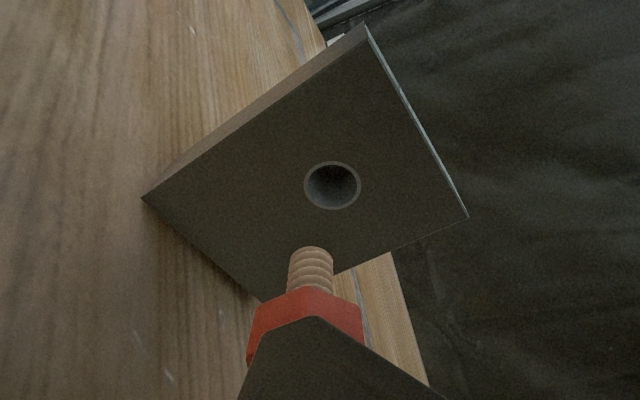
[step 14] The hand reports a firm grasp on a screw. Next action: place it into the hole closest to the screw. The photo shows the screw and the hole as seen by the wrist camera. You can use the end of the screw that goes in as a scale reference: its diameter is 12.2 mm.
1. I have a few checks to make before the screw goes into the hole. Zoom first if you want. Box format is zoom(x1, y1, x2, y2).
zoom(100, 90, 370, 360)
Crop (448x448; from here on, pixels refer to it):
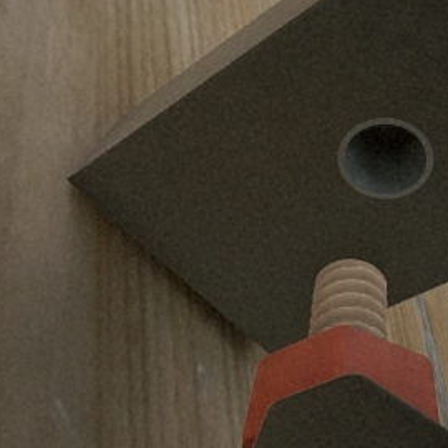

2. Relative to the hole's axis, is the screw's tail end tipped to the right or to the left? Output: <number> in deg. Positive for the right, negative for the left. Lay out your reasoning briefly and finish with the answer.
Leading end at (350, 283)
10 mm back along its center line: (348, 327)
If it were straight, that would be at (345, 329)
The difference has a component of 3.0 px to the right
At about 6.41 px/mm, that's 3.0 / 6.41 = 0.5 mm
Its tail end leans asin(0.5 / 10) = 3° that way, so its leading end points to the left
Final answer: 3

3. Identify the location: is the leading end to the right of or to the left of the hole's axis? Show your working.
Leading end at (350, 283), hole at (385, 160)
Gap along the axis ≈ 33.2 mm
Pushed straight in, it lands at (362, 174)
Its miss has a component of 21.2 px to the left
Scale that way ≈ 4.61 px/mm
Offset = 21.2 / 4.61 = 4.6 mm
Final answer: Left

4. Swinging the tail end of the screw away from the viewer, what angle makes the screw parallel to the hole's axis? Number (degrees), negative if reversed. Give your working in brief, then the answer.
If it were straight, the screw would be seen about 45° from end-on
It's seen about 42° from end-on
Its tail end leans 45 - 42 = 3° toward the viewer, so its leading end points away from the viewer
Final answer: 3

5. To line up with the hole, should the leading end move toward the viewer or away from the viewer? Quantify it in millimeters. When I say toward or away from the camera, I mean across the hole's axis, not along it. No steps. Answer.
4.1 mm toward

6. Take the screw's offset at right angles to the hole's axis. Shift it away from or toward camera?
Toward

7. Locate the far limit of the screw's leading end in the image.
(349, 309)

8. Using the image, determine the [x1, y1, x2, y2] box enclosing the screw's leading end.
[315, 255, 386, 309]

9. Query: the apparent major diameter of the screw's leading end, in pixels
71

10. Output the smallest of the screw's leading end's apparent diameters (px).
54

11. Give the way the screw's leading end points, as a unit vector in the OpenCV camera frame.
[0.01, -0.53, 0.85]

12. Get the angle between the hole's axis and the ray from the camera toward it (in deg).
33
